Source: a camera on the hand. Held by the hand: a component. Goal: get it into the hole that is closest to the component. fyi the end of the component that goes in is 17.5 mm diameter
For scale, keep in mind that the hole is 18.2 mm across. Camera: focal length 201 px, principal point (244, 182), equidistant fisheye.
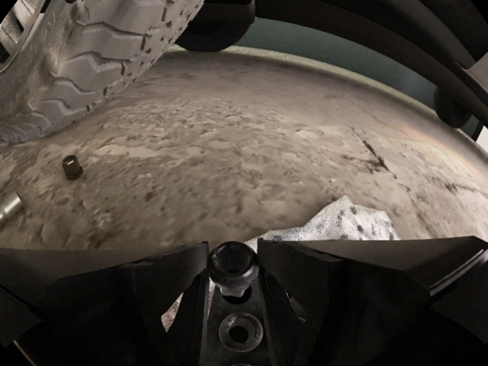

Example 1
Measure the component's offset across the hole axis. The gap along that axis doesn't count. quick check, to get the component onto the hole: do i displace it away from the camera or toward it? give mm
away from the camera, 2.9 mm

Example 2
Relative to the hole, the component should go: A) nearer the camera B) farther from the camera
B

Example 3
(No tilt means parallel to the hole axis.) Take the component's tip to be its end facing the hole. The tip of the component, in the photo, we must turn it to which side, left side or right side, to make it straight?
left
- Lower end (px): (233, 282)
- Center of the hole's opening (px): (236, 290)
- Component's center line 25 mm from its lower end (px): (232, 261)
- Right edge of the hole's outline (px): (251, 293)
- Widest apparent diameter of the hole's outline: 31 px
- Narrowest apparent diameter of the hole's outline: 28 px
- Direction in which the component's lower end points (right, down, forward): [-0.04, 0.75, 0.66]
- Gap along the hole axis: 18.9 mm
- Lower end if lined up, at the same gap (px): (239, 278)
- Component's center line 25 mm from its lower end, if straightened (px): (238, 261)
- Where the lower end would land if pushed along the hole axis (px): (231, 293)
